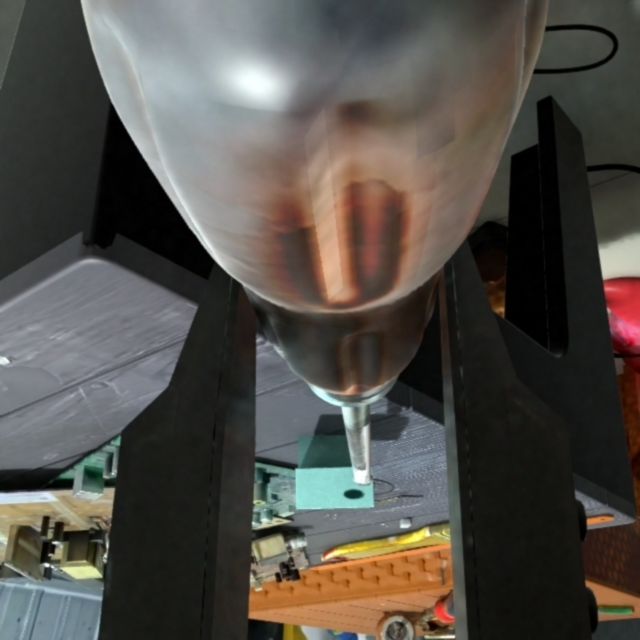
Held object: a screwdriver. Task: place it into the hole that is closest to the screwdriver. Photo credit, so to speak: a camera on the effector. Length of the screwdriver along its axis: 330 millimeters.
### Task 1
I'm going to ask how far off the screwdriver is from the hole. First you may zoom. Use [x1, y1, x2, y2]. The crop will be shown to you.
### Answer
[310, 430, 410, 530]
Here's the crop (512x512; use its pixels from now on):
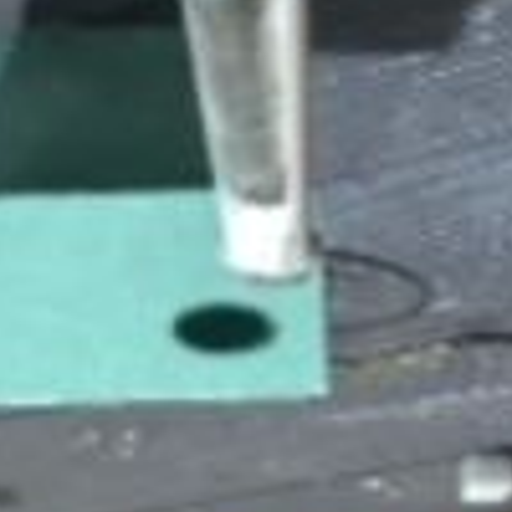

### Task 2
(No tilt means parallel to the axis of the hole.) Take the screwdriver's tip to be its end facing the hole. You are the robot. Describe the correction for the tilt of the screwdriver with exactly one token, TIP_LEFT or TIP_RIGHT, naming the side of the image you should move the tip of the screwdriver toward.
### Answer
TIP_LEFT

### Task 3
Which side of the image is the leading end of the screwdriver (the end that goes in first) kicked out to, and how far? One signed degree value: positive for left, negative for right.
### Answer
-3°

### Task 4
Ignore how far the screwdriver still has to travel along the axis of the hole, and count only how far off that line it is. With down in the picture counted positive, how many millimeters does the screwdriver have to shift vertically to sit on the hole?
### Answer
4.2 mm

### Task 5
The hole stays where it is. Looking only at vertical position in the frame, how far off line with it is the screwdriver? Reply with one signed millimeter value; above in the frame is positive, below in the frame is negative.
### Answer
+4.2 mm

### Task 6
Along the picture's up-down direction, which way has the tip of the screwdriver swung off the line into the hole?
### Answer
Downward

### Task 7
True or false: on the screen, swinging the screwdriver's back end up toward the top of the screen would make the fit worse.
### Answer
True
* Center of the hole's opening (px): [225, 328]
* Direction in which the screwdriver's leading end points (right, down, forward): [0.06, 0.31, 0.95]
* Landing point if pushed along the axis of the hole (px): [271, 281]
